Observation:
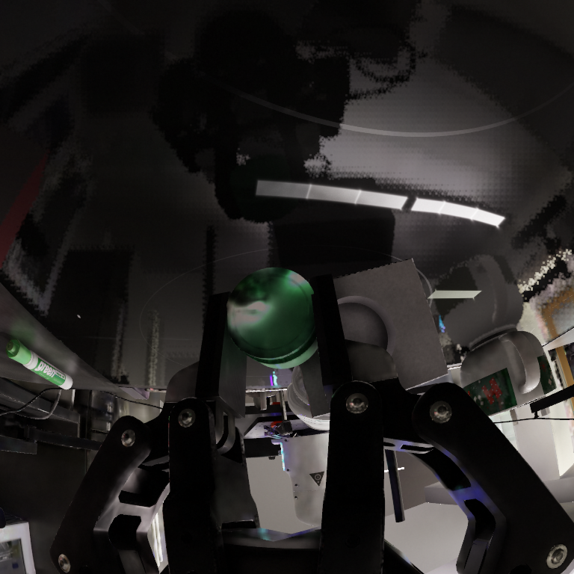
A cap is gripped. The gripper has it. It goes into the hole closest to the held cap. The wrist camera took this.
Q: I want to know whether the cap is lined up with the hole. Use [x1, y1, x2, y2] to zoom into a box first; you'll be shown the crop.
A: [190, 150, 510, 470]
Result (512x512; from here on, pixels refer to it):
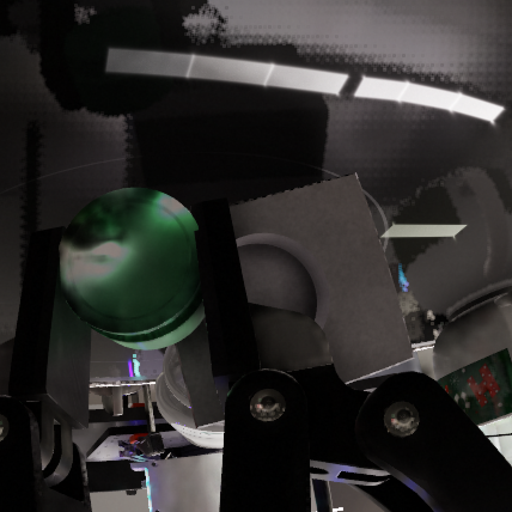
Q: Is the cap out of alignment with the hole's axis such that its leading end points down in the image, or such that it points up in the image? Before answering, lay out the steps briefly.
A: Leading end at [147, 283]
10 mm back along its center line: [137, 271]
If it were straight, that would be at [143, 277]
The difference has a component of 6.1 px up in the image
At about 4.75 px/mm, that's 6.1 / 4.75 = 1.3 mm
Its back end leans asin(1.3 / 10) = 7° that way, so its leading end points down in the image
Answer: down
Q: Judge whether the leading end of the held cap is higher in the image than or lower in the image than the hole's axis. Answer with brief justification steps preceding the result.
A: Leading end at [147, 283], hole at [265, 298]
Gap along the axis ≈ 4.5 mm
Pushed straight in, it lands at [149, 286]
Its miss has a component of 14.3 px up in the image
Scale that way ≈ 4.2 px/mm
Offset = 14.3 / 4.2 = 3.4 mm
Answer: higher
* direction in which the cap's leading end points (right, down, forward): [0.19, 0.38, 0.90]
